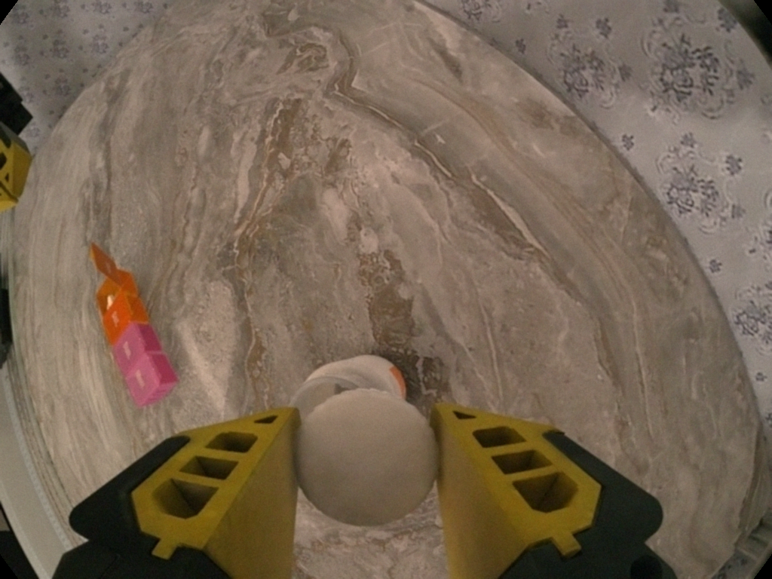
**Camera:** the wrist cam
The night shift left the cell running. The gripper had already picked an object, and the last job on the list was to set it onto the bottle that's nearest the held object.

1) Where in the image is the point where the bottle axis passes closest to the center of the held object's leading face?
(320, 433)
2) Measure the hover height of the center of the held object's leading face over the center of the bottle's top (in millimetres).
12.1 mm
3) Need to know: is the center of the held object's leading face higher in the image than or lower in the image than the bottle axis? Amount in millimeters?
lower, 5.1 mm
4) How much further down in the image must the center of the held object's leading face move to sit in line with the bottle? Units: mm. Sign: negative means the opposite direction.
-5.1
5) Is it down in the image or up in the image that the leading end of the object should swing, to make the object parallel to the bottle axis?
up
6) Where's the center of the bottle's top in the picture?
(330, 424)
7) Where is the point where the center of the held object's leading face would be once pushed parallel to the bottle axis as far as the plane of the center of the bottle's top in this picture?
(372, 440)
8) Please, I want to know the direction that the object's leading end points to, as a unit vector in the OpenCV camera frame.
[-0.05, 0.30, 0.95]
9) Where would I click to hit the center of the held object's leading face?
(366, 451)
